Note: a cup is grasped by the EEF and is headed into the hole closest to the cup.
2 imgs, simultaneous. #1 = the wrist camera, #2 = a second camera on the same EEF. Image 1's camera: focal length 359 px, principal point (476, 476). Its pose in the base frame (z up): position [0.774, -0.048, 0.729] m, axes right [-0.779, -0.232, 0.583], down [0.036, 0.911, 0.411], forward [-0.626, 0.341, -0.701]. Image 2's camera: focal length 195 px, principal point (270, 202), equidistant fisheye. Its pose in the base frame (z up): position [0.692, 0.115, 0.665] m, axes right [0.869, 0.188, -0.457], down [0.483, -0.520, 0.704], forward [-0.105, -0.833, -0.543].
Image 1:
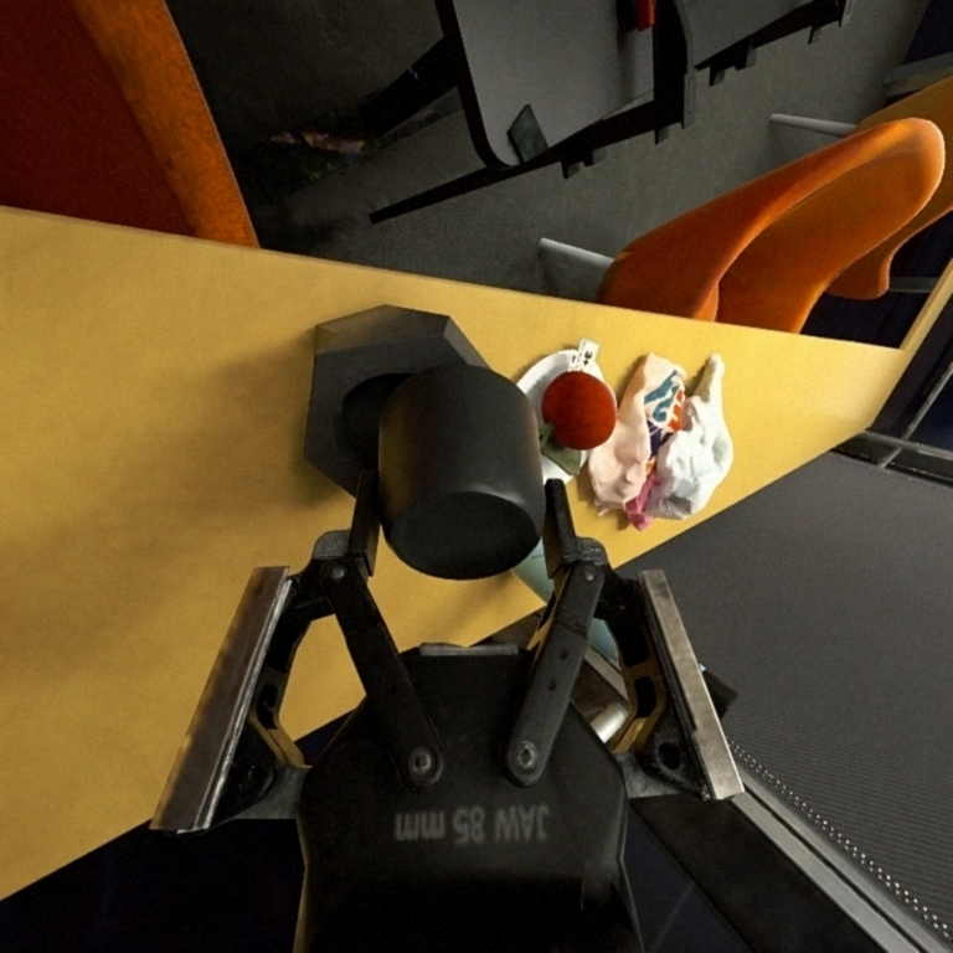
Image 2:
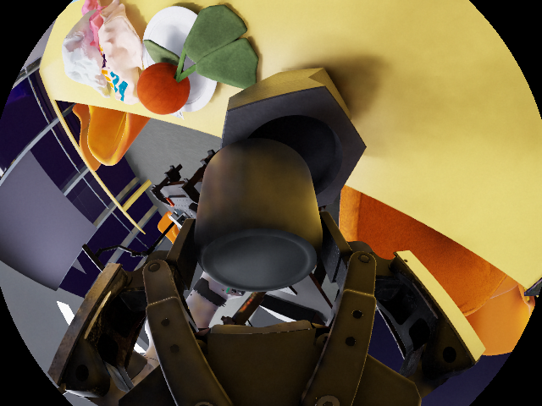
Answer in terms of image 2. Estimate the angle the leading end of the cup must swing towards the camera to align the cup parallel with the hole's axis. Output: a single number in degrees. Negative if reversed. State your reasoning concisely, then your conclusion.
If it were straight, the cup would be seen about 40° from end-on
It's seen about 34° from end-on
Its tail end leans 40 - 34 = 6° nearer to the camera, so its leading end points further from the camera
Final answer: 6

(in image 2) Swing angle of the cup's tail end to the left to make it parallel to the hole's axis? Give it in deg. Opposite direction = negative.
-2

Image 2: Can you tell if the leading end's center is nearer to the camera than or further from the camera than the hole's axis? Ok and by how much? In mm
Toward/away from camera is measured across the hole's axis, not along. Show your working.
Image 2: leading end at (257, 188), hole at (292, 165)
Image 1: leading end at (459, 435), hole at (409, 443)
Let g be the gap along the axis, d the offset away from image 2's camera, and s the offset to the right in image 2
s ≈ -29.9 mm
In image 2 it looks 5.4 mm out along the axis: 0.59 g + 0.79 d + 0.14 s = 5.4
In image 1 it looks -12.2 mm out along the axis: 0.53 g - 0.74 d + 0.41 s = -12.2
Solving: g = 8.3 mm, d = 5.9 mm
Final answer: further, 5.9 mm

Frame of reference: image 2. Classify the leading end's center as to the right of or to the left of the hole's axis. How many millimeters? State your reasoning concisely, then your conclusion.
Leading end at (257, 188), hole at (292, 165)
Gap along the axis ≈ 8.2 mm
Pushed straight in, it lands at (256, 181)
Its miss has a component of 39.4 px to the left
Scale that way ≈ 1.32 px/mm
Offset = 39.4 / 1.32 = 29.8 mm
Final answer: left, 29.8 mm
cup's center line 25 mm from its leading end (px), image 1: (460, 466)
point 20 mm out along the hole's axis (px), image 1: (403, 463)
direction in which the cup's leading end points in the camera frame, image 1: [-0.05, -0.67, 0.74]
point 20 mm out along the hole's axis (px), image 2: (299, 182)
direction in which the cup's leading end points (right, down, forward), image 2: [-0.08, -0.62, 0.78]
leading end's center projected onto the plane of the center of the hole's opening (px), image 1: (460, 427)
